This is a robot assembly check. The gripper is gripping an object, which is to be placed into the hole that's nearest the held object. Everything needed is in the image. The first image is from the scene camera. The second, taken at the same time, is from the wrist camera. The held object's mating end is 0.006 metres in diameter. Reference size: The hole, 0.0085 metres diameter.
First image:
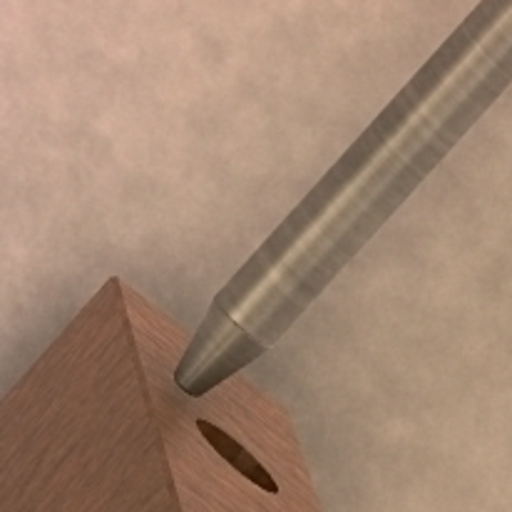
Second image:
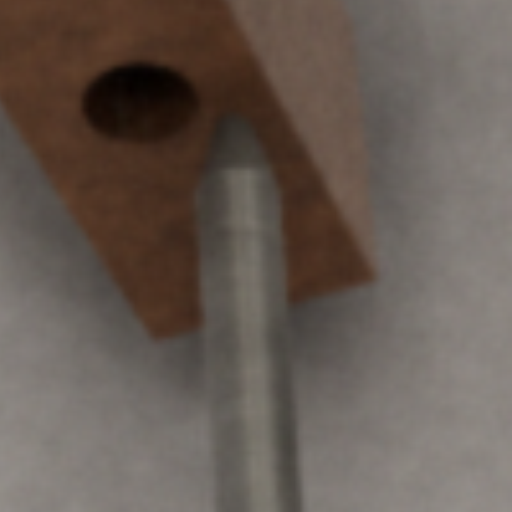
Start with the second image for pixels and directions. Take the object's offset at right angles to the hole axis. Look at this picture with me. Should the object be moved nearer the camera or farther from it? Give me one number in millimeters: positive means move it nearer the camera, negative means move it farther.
+1.7 mm
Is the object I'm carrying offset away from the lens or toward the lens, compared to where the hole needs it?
It's offset away from the lens.
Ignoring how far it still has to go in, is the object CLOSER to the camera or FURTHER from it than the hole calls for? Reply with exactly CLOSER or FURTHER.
FURTHER
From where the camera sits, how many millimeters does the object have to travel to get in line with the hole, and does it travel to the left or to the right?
6.6 mm, to the left
